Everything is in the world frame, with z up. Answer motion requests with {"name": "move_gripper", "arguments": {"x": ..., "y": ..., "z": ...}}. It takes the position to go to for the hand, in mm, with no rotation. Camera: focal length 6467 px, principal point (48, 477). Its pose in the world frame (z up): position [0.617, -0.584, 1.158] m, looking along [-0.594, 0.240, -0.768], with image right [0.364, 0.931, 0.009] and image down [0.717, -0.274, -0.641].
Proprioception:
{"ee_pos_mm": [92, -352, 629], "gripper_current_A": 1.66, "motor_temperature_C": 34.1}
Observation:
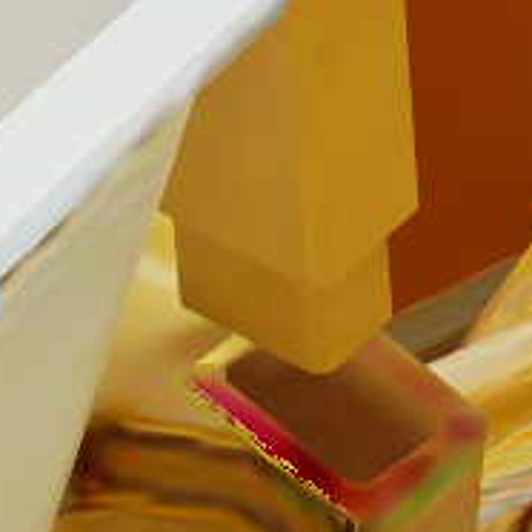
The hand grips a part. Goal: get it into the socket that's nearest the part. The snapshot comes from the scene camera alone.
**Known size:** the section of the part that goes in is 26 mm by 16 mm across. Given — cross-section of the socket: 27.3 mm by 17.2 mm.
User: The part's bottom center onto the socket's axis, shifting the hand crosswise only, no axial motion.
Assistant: {"name": "move_gripper", "arguments": {"x": 105, "y": -351, "z": 629}}
